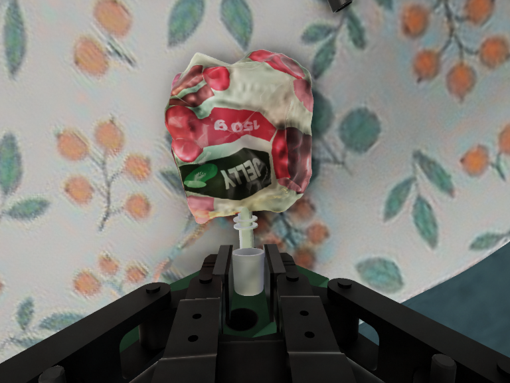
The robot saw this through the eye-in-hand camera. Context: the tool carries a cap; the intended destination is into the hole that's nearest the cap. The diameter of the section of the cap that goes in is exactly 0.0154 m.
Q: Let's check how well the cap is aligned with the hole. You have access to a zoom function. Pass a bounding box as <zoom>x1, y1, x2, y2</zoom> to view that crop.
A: <zoom>190, 220, 330, 360</zoom>
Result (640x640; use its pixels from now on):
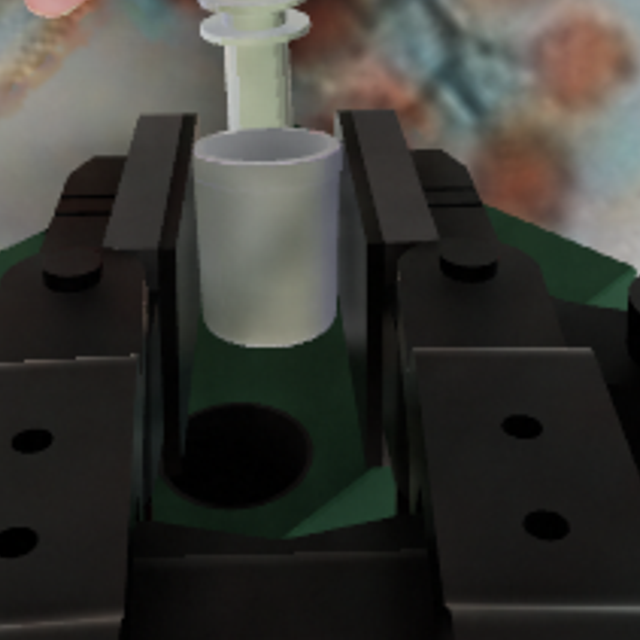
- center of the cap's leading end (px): [270, 326]
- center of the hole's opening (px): [235, 453]
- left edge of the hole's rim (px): [162, 457]
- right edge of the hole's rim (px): [307, 448]
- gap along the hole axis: 14.7 mm
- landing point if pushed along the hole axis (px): [273, 441]

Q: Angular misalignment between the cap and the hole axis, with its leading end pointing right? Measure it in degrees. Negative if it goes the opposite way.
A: -1

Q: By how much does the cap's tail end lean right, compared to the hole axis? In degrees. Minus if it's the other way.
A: 1

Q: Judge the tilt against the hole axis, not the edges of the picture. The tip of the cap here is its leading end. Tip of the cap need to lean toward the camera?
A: No

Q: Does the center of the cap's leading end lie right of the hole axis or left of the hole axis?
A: right

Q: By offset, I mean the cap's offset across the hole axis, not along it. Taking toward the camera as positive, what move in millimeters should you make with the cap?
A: 1.6 mm

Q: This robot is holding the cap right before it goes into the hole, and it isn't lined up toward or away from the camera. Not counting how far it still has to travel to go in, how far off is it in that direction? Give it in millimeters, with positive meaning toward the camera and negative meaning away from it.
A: -1.6 mm
